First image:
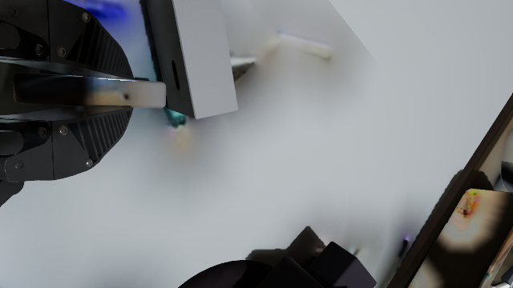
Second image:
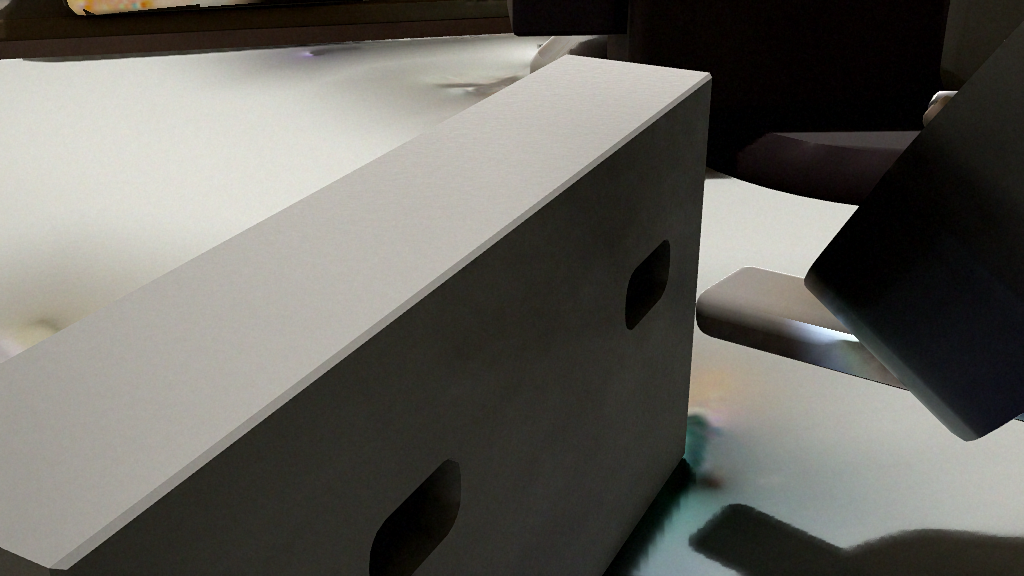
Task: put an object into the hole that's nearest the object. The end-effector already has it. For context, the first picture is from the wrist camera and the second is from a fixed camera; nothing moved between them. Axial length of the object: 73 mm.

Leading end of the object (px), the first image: (165, 95)
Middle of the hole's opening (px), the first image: (175, 75)
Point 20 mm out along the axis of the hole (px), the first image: (140, 81)
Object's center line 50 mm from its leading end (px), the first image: (68, 90)
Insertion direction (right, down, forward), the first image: [0.89, -0.23, 0.39]
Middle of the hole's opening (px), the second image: (648, 284)
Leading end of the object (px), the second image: (715, 296)
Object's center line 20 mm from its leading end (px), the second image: (837, 326)
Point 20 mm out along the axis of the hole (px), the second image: (782, 313)
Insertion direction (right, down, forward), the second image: [-0.88, -0.20, 0.42]
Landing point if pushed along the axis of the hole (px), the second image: (671, 287)
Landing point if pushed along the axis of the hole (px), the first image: (177, 93)
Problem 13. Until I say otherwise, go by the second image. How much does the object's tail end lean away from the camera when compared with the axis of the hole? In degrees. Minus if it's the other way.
-13.8
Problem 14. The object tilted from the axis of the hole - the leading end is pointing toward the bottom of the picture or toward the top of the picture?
Up
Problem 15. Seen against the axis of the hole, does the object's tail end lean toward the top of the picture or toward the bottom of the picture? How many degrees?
Down, 1.5°
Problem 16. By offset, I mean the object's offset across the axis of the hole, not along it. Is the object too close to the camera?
No.
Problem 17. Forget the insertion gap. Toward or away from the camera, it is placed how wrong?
Too far away from the camera
